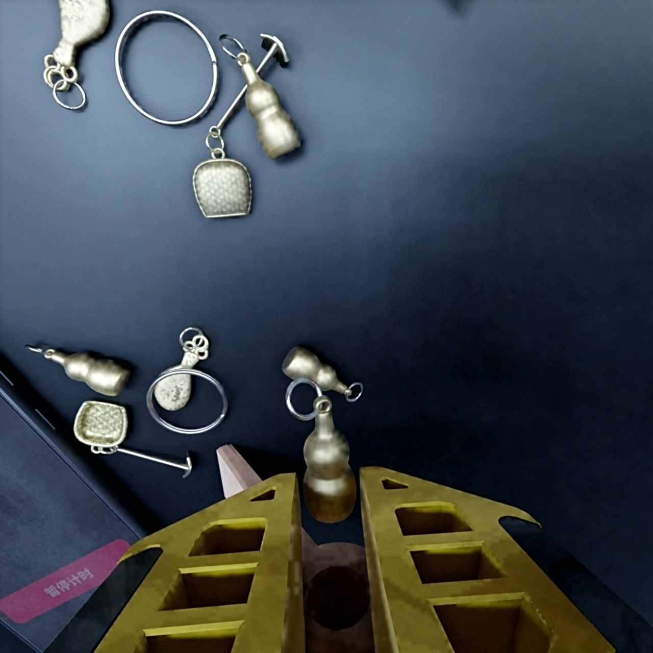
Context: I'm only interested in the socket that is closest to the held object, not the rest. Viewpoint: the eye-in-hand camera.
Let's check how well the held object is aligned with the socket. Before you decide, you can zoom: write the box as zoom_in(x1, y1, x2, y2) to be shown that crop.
zoom_in(150, 263, 540, 653)
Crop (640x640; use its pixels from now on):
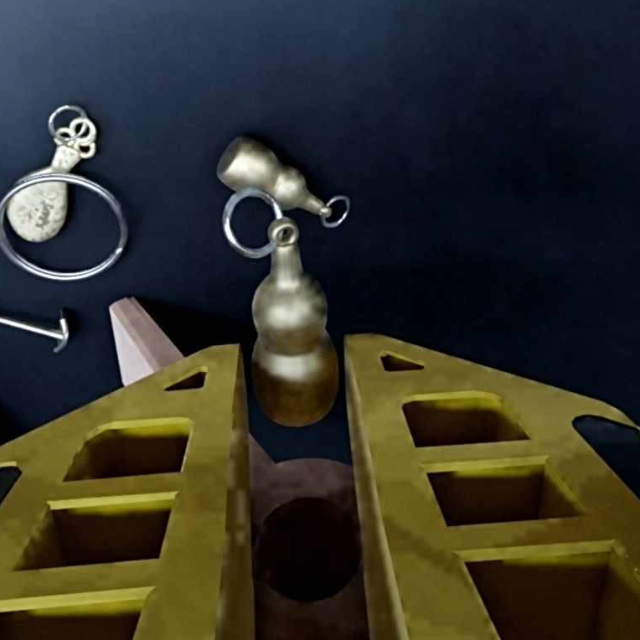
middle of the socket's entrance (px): (308, 545)
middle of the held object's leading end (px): (297, 400)
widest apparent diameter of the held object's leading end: 79 px
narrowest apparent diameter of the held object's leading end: 58 px
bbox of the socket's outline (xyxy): [254, 497, 361, 601]
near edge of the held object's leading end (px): (299, 431)
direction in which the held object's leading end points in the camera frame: [0.07, 0.95, 0.30]
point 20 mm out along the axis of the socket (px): (300, 434)
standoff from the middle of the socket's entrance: 23.1 mm
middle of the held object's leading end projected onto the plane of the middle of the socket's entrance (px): (306, 528)
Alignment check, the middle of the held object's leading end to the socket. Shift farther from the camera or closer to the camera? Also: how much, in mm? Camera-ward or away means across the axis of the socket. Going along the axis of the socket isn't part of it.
closer, 2.6 mm
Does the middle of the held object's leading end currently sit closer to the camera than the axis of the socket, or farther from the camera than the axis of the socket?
farther
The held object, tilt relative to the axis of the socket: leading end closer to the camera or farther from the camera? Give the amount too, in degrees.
closer, 1 degree
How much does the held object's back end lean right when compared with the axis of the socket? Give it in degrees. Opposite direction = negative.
-1
